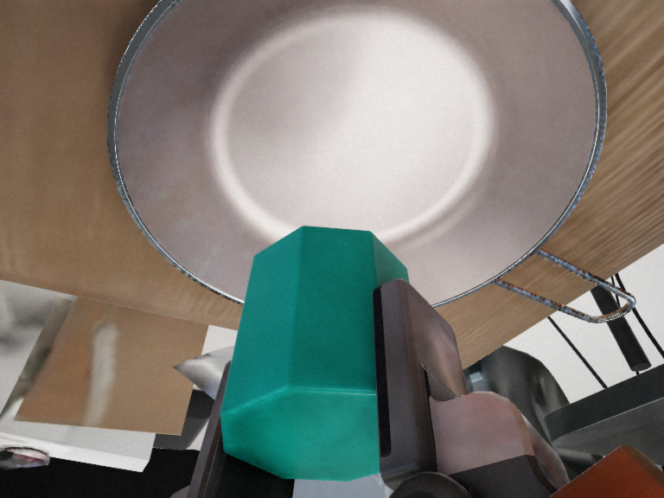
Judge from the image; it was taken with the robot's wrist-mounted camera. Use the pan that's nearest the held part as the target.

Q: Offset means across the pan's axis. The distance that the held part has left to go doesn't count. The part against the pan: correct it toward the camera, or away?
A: toward the camera
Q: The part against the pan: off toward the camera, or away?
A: away
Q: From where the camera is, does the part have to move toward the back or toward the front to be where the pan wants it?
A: front
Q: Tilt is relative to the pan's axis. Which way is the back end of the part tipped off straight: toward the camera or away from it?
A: The back end is tipped toward the camera.
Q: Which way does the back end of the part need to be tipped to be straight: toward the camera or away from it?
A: The back end needs to be tipped away from the camera.
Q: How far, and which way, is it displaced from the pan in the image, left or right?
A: 8.6 mm left
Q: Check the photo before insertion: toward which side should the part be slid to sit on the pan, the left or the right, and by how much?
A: The right, 8.6 mm
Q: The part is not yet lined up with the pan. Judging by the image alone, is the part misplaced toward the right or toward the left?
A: Toward the left
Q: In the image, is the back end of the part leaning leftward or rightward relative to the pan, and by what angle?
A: Leftward, 2°
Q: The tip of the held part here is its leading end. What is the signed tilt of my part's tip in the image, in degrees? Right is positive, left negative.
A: 2°
